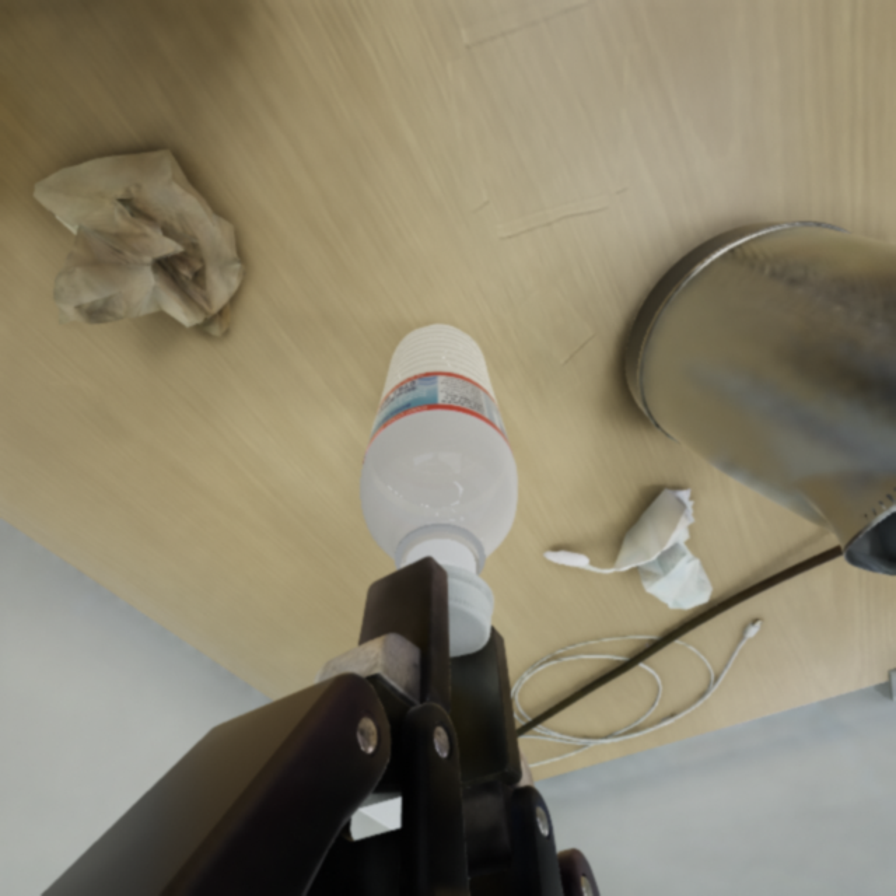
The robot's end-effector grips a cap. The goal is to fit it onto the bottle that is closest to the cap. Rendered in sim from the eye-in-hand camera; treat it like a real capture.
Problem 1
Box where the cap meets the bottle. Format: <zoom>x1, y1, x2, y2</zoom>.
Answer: <zoom>360, 520, 520, 680</zoom>
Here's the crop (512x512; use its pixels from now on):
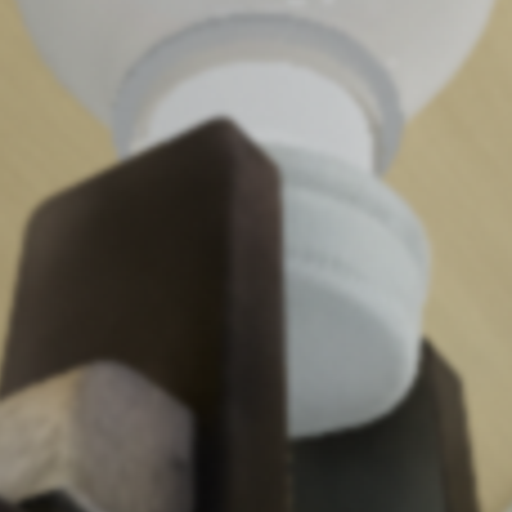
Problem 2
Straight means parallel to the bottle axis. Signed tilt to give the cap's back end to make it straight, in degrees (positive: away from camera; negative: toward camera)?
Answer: -4.3°
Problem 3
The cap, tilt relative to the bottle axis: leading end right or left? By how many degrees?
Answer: 8.7° right
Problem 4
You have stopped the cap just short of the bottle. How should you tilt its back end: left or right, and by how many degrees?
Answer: Right, 8.7°
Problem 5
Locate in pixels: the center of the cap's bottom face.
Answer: (275, 242)
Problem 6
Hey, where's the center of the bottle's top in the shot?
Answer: (258, 216)
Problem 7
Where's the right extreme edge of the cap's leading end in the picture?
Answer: (429, 259)
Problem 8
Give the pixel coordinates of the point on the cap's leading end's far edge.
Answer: (278, 331)
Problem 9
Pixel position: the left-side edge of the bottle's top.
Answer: (138, 218)
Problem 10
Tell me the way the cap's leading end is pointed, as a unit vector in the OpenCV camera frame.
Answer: [0.13, -0.57, 0.81]
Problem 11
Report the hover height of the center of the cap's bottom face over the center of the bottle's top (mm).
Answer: 3.2
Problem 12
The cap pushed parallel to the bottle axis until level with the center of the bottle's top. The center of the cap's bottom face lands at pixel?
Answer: (274, 215)
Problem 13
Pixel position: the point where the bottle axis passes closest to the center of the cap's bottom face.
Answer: (258, 243)
